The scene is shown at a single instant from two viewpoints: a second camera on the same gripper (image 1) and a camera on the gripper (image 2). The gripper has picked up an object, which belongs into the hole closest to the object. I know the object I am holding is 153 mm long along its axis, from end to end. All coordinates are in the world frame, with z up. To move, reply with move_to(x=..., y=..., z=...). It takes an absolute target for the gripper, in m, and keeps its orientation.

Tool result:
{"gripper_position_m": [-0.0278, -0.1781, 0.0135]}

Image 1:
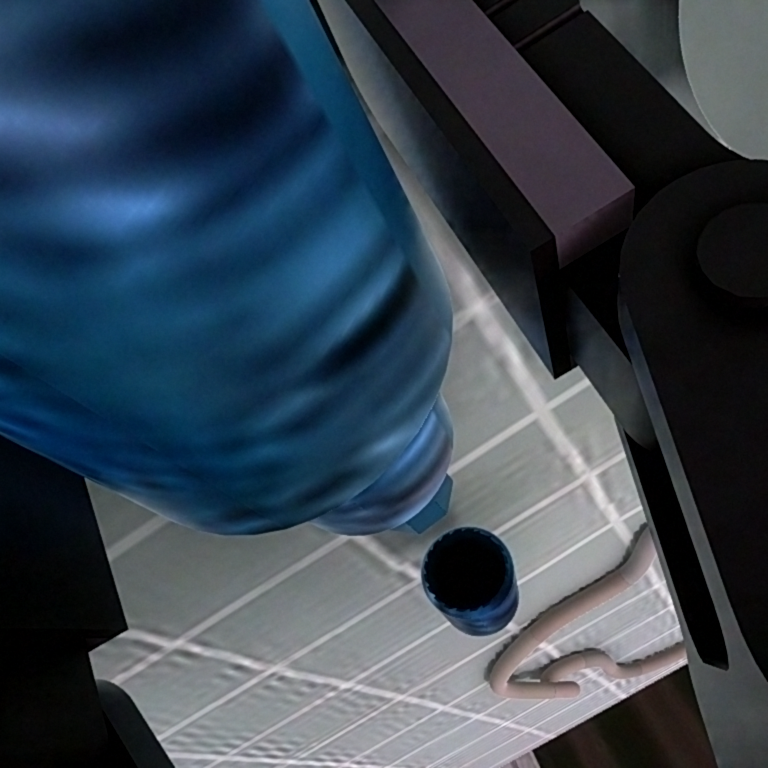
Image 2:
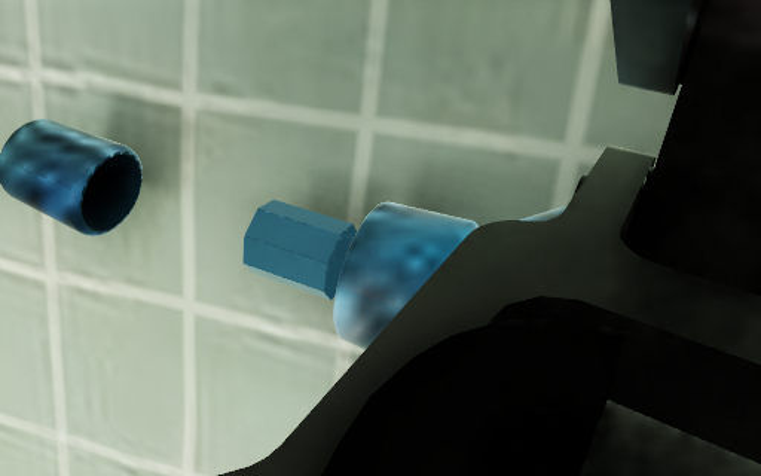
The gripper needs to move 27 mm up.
move_to(x=-0.0278, y=-0.1781, z=0.0405)
